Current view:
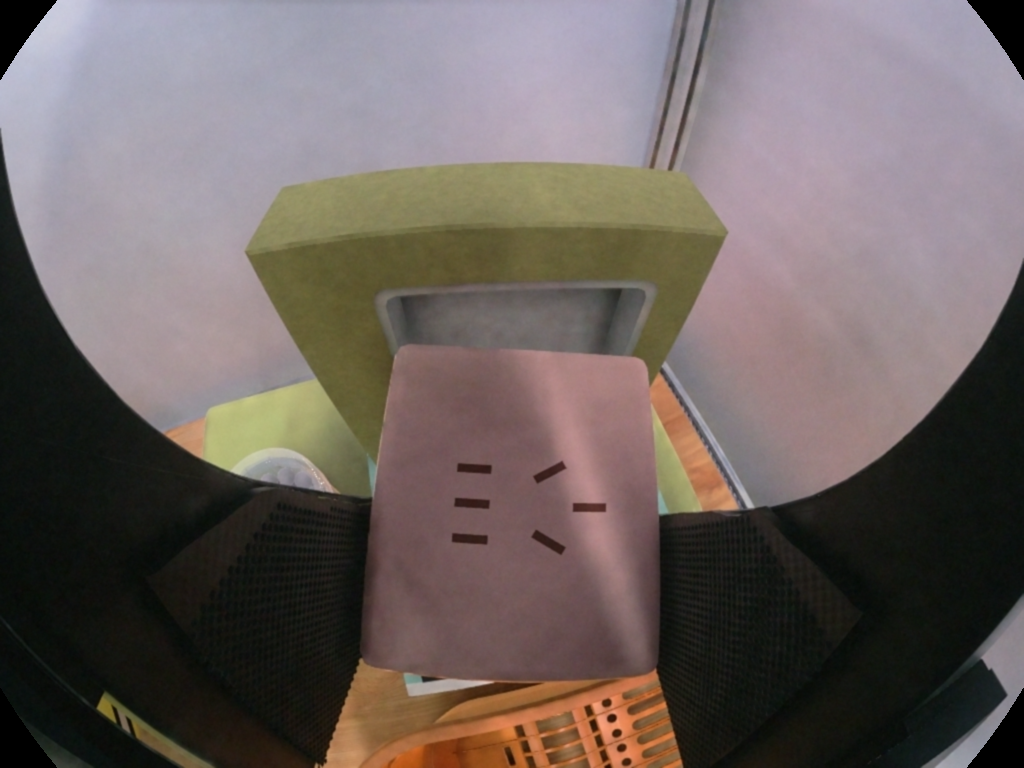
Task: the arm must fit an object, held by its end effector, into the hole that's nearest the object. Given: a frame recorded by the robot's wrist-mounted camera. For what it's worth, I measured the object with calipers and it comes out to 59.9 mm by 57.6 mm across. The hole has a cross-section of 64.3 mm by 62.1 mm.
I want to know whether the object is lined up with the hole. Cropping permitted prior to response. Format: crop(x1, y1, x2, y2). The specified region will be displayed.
crop(230, 90, 810, 670)
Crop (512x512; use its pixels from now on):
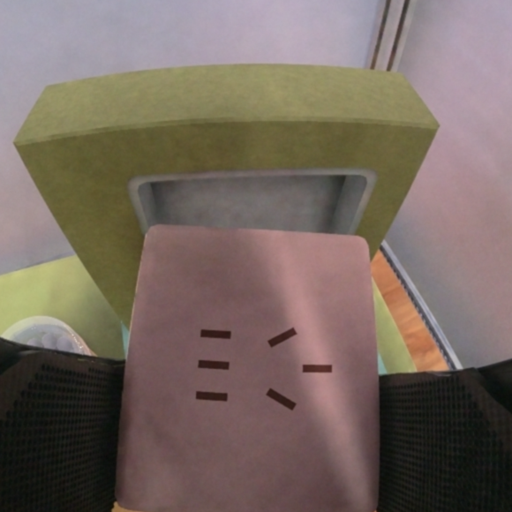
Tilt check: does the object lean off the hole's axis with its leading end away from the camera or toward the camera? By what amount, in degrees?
7.0° toward
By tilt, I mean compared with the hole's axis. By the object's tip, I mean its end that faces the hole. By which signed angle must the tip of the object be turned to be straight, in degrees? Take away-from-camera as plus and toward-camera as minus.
+7.0°
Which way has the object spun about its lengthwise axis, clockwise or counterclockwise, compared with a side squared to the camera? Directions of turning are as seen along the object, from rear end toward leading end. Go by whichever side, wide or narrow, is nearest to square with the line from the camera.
clockwise
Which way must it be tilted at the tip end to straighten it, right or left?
left
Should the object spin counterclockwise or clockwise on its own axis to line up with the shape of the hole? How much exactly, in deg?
0.8° counterclockwise
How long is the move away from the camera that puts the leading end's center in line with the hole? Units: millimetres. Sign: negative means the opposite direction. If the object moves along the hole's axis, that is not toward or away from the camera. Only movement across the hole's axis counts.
-3.7
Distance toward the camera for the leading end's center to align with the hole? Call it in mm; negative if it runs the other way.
3.7
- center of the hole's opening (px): (252, 243)
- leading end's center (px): (253, 269)
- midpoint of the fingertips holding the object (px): (250, 369)
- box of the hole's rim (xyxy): [134, 174, 370, 292]
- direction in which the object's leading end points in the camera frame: [0.04, -0.90, 0.43]
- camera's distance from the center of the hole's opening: 11.9 cm
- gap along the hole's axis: 7.7 mm
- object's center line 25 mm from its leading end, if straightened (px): (260, 341)
